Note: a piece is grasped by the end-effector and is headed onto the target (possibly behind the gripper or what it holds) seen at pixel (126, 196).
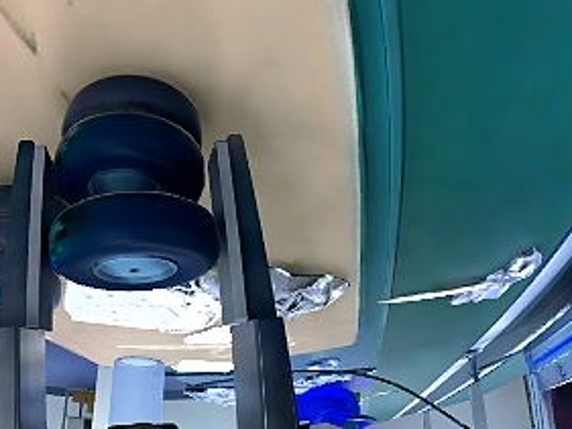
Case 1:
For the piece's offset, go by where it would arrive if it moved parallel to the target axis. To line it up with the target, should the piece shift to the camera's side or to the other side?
the other side
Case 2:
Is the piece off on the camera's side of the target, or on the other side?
the camera's side
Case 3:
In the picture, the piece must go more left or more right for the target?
More left
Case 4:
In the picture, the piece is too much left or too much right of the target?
Too much right
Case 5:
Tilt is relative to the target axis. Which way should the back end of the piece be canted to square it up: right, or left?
It should be canted left.
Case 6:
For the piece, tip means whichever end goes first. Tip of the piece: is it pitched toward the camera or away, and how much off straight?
Toward, 4°
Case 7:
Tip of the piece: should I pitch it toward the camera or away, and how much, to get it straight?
Away, 4°
